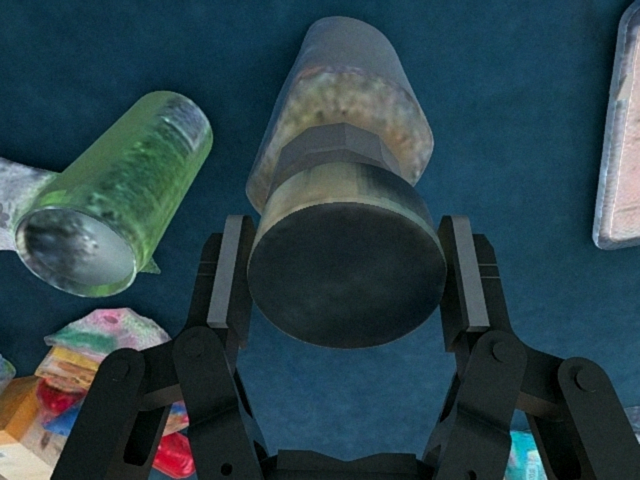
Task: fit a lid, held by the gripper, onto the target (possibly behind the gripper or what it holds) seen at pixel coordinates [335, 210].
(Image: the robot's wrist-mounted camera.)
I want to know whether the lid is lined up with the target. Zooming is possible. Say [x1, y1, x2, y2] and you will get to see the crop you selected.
[220, 40, 510, 330]
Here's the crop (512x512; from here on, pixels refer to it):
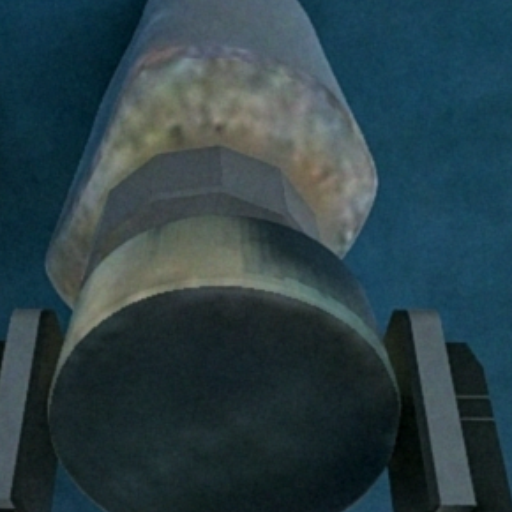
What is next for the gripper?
Shift the lid 3 mm left. Then guide it straight on.
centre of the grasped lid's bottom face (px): (220, 352)
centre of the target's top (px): (204, 300)
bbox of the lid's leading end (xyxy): [69, 214, 375, 461]
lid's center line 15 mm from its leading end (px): (221, 400)
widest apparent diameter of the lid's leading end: 306 px
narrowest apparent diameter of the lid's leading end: 247 px
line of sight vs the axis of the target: 33 degrees
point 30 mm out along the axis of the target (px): (202, 387)
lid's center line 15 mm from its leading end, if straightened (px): (221, 401)
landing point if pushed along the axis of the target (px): (219, 298)
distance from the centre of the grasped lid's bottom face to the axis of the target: 3 mm
